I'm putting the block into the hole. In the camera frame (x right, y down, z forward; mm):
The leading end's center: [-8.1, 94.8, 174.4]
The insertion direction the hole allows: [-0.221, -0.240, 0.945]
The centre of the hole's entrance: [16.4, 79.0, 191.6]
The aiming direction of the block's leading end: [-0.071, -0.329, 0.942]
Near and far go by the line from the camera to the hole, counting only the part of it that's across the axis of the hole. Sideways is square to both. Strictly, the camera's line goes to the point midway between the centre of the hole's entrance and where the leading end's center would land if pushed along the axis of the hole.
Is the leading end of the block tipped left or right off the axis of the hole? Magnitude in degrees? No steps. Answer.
10 degrees right
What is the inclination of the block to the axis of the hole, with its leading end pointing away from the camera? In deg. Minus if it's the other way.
-2
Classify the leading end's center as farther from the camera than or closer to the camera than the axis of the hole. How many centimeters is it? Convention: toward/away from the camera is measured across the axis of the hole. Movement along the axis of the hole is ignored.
0.24 cm farther
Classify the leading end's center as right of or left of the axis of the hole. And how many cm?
3.04 cm left
